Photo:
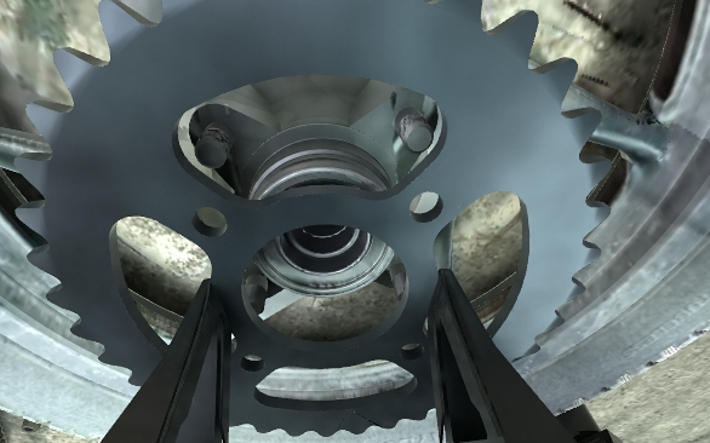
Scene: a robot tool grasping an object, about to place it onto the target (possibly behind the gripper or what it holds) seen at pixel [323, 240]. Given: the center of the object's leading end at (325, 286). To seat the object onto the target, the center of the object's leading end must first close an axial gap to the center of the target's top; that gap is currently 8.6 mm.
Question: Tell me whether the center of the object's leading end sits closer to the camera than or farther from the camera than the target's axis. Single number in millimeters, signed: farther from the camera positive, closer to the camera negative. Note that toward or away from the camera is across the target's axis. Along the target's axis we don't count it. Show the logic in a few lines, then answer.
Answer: Leading end at (325, 286), target at (323, 240)
Gap along the axis ≈ 8.6 mm
Pushed straight on, it lands at (325, 272)
Its miss has a component of 31.7 px farther from the camera
Scale that way ≈ 2.19 px/mm
Offset = 31.7 / 2.19 = 14.5 mm
=> 14.5

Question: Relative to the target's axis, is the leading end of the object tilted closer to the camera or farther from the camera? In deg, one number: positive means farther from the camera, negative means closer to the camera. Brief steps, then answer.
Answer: If it were straight, the object would be seen about 39° from end-on
It's seen about 39° from end-on
Its tail end leans 39 - 39 = 0°
=> 0
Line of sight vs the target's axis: 33°
